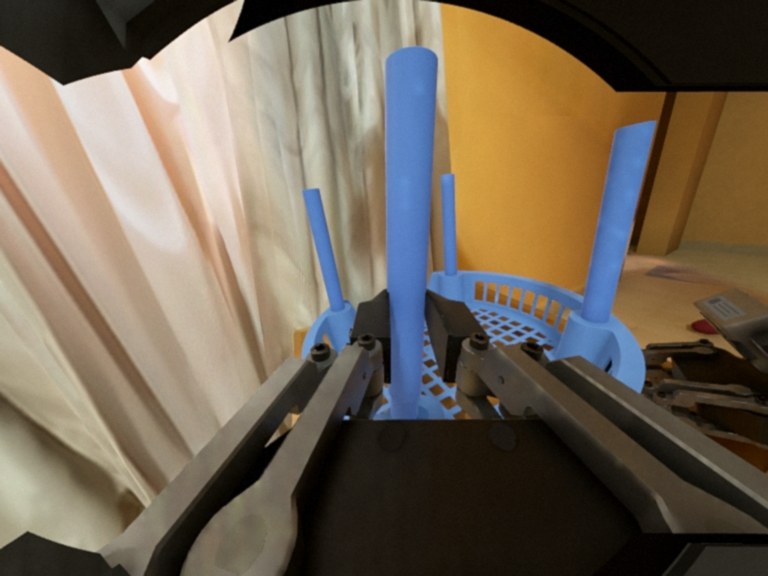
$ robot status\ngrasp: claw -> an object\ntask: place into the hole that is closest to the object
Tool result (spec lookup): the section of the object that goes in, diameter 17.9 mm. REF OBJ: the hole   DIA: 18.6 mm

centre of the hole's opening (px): (415,416)
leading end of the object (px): (404,413)
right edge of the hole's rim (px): (429,415)
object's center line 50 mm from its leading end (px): (405,349)
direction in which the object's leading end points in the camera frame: [0.01, 0.94, 0.33]
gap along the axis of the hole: 0.003 m
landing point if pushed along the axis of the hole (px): (404,417)
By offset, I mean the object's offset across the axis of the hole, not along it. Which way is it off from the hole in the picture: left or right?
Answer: Left
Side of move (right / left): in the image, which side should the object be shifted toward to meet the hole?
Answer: Right
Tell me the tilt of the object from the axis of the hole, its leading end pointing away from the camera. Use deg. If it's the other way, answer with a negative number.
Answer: -1.1
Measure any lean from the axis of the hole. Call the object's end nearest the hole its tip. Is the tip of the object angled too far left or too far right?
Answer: Too far left
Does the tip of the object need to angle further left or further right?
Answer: Further right
